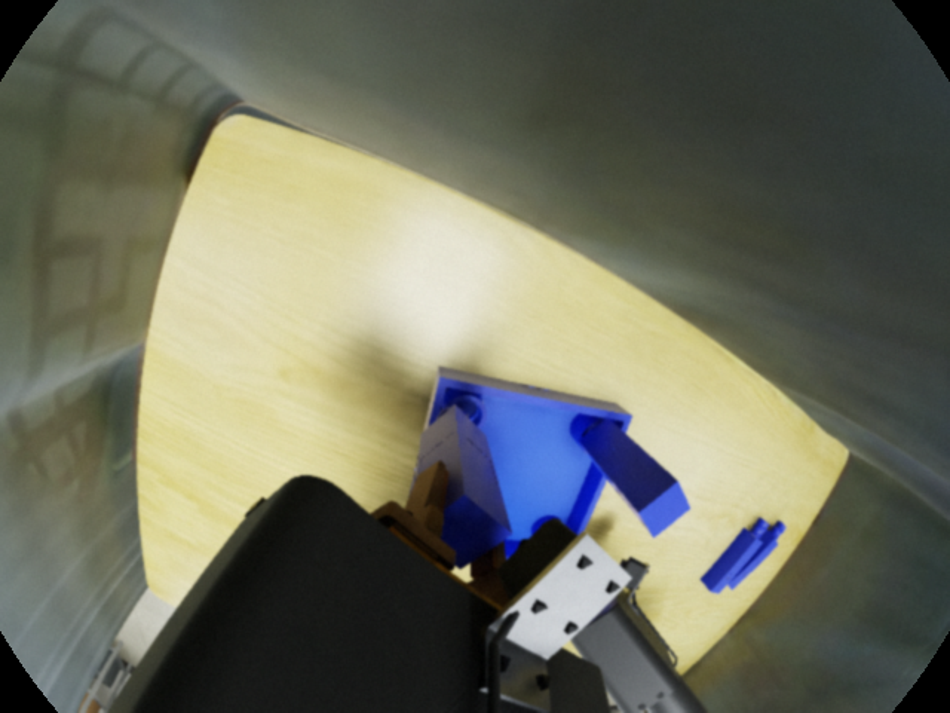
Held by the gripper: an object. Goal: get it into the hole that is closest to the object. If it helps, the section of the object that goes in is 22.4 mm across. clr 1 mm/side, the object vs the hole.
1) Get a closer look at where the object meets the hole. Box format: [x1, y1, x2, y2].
[360, 330, 510, 480]
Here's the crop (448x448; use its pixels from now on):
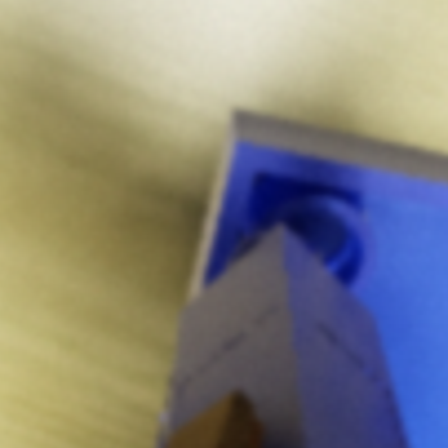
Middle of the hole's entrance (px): [313, 256]
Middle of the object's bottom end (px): [273, 268]
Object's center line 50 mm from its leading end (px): [281, 368]
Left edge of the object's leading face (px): [230, 276]
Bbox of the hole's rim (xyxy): [262, 209, 363, 302]
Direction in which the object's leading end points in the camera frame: [-0.09, -0.23, 0.97]
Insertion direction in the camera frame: [-0.12, -0.23, 0.96]

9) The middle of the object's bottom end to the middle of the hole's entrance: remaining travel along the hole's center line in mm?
Hard to tell from this far: about 0 to 21 mm. A closer look would settle it.
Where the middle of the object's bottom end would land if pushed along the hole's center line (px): [271, 254]

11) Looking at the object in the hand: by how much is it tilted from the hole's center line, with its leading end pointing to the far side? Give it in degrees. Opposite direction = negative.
0

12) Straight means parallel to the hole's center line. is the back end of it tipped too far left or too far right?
left

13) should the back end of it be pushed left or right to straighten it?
right

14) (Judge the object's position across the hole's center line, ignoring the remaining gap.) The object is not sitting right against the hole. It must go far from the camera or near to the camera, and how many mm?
Far from the camera, by 3 mm.

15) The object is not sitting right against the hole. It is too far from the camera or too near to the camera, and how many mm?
Too near to the camera, by 3 mm.
